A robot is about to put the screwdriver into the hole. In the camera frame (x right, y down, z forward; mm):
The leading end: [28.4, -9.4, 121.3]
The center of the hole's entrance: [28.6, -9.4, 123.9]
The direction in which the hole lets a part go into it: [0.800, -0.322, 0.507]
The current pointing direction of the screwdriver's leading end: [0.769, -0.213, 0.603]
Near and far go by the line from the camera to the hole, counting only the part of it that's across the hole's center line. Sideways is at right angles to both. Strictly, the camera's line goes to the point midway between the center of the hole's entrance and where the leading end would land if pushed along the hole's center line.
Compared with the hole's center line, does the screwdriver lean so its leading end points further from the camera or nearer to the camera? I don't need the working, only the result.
further

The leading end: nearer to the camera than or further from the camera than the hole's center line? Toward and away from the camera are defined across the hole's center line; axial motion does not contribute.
nearer

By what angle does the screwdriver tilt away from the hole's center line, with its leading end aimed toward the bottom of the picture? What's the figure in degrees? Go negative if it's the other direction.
5.0

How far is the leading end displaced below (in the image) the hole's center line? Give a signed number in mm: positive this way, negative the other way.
-0.1
